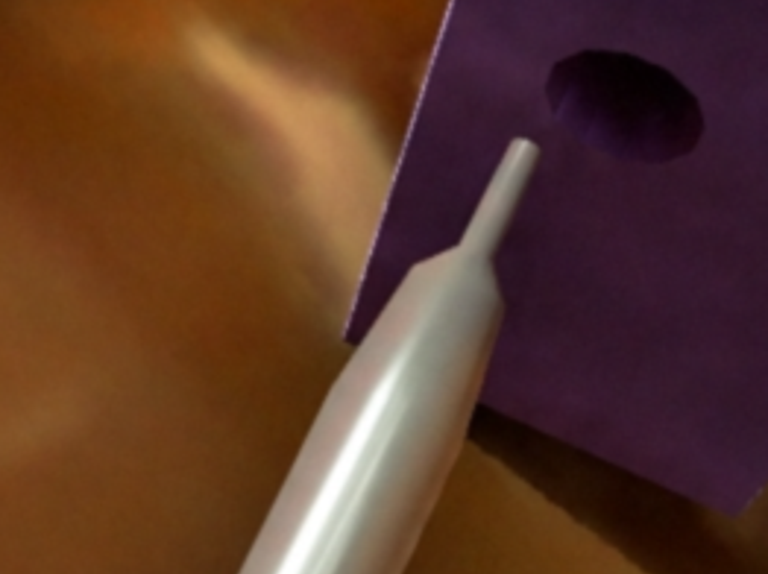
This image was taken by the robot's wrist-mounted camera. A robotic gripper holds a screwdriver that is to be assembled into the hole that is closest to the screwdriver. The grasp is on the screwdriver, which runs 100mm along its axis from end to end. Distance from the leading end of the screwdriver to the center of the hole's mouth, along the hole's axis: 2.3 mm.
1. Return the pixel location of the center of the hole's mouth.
[623, 108]

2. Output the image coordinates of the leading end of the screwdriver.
[526, 148]

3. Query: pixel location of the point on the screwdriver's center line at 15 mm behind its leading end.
[394, 423]

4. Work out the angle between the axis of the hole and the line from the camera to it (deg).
52

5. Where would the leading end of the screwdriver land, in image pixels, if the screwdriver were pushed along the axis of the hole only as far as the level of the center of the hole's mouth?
[543, 112]

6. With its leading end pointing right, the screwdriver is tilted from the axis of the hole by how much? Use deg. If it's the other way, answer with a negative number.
+1

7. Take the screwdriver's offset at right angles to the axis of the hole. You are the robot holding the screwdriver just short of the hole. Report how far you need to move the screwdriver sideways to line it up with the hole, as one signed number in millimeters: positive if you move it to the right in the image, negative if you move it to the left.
+3.3 mm

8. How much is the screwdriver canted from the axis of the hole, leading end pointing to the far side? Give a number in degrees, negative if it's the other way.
-10

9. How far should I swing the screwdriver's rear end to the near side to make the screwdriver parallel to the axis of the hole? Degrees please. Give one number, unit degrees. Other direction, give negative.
+10

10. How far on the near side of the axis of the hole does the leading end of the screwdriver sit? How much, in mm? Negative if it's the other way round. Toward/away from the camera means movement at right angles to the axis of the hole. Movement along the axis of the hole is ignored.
-2.7

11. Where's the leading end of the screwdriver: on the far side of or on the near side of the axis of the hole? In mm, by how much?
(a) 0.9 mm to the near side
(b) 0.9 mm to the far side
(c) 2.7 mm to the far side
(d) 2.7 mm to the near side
c

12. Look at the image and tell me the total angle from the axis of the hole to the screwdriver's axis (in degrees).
10
